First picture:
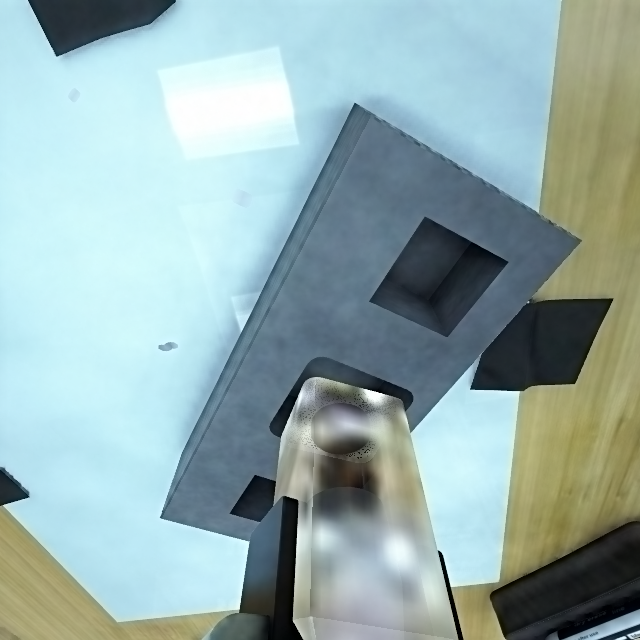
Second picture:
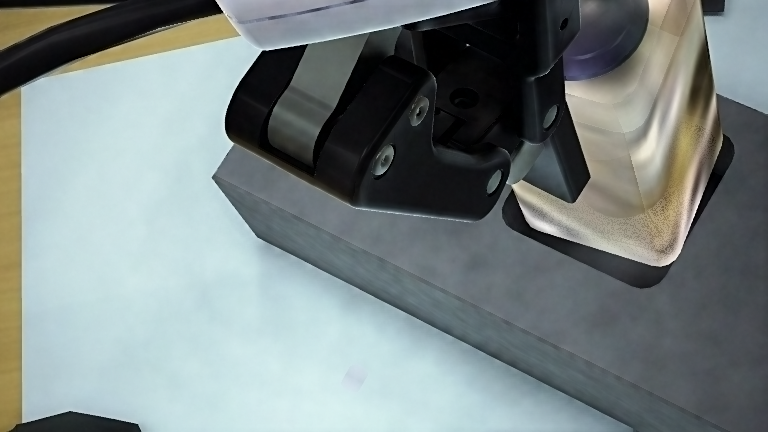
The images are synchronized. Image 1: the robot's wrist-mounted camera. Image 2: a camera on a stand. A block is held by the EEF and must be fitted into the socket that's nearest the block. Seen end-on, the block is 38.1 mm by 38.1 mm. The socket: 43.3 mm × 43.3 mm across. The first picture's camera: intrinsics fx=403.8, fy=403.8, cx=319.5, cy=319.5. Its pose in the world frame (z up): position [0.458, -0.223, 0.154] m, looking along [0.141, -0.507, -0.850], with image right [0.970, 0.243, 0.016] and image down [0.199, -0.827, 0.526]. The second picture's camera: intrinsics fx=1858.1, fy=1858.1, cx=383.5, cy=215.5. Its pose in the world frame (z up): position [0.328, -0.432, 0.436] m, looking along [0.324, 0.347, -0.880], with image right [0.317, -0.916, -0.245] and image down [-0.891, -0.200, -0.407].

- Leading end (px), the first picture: (340, 421)
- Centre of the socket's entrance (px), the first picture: (339, 414)
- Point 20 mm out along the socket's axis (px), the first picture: (343, 456)
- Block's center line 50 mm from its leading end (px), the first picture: (346, 559)
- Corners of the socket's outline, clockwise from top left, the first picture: (314, 352), (419, 394), (360, 464), (264, 432)
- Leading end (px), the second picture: (623, 177)
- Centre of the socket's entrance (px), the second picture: (617, 181)
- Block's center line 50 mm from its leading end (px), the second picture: (596, 80)
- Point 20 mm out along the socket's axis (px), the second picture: (605, 144)
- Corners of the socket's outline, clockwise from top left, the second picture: (582, 73), (743, 141), (653, 296), (492, 220)
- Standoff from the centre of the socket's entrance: 2 mm
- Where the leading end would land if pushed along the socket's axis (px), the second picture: (624, 181)
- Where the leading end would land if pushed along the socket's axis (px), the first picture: (339, 417)

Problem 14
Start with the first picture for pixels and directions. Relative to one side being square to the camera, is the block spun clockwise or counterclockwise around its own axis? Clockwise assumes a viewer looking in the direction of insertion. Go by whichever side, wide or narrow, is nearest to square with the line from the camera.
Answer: Clockwise

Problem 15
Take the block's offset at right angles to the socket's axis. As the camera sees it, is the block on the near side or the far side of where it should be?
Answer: the far side

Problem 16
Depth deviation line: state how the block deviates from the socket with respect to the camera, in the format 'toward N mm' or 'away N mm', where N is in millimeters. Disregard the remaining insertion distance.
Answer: away 2 mm

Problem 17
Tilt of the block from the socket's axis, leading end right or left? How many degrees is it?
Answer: Right, 1°

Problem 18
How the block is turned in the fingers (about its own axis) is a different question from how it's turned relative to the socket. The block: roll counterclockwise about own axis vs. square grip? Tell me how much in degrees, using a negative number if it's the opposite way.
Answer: 11

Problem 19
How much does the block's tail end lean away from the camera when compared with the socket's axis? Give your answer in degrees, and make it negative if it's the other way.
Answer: 1

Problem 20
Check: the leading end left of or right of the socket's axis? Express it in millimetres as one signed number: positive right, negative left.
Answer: 0

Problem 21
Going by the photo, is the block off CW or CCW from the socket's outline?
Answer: It's off 8° CCW.

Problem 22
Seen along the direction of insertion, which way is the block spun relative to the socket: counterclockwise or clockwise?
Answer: It's spun counterclockwise.

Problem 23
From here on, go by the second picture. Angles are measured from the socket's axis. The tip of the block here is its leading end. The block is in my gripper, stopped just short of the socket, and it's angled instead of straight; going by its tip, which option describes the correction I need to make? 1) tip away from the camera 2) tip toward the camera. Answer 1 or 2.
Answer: 2

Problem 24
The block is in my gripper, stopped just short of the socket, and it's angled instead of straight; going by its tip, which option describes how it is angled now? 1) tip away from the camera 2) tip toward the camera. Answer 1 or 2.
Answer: 1
